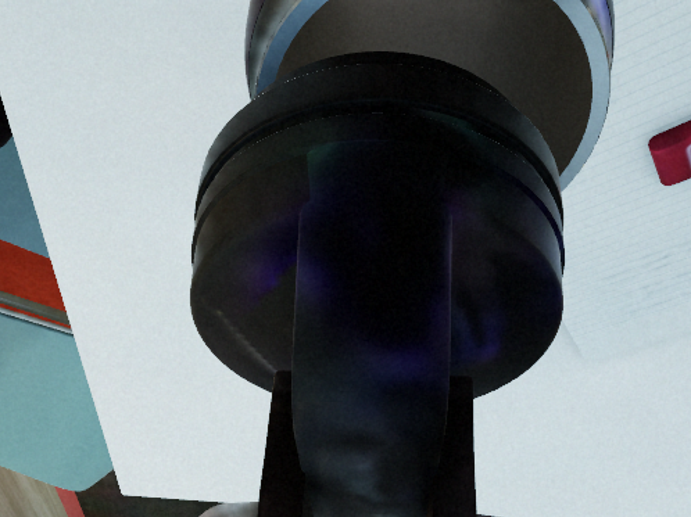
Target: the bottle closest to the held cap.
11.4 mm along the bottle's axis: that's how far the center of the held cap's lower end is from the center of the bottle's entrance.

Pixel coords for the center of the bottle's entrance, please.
[428, 124]
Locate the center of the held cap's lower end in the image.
[378, 189]
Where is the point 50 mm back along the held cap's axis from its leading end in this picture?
[372, 382]
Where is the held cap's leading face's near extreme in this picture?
[368, 51]
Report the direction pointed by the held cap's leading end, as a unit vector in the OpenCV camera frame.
[0.05, -0.88, 0.48]
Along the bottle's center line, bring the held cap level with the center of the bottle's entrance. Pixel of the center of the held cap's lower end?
[378, 156]
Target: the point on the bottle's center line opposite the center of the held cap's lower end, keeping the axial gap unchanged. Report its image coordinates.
[430, 157]
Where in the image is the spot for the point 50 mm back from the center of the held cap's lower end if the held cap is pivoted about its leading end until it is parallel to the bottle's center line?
[377, 368]
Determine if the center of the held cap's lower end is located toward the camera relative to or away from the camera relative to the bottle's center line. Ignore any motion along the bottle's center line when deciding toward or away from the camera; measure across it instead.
Away
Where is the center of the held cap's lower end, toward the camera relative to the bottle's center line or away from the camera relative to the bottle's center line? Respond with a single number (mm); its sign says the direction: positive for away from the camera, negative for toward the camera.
+8
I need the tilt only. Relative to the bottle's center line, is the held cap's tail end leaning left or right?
Left
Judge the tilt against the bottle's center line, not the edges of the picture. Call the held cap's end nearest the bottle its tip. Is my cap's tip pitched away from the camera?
No.
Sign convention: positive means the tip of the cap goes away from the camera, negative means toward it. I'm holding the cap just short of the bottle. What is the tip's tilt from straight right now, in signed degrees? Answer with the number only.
-5.5
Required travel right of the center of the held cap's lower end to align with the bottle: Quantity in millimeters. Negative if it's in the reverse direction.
+12
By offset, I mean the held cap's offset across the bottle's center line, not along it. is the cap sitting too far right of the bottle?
no
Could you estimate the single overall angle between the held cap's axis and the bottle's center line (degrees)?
5.7 deg
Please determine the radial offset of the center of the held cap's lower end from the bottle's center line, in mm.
14 mm
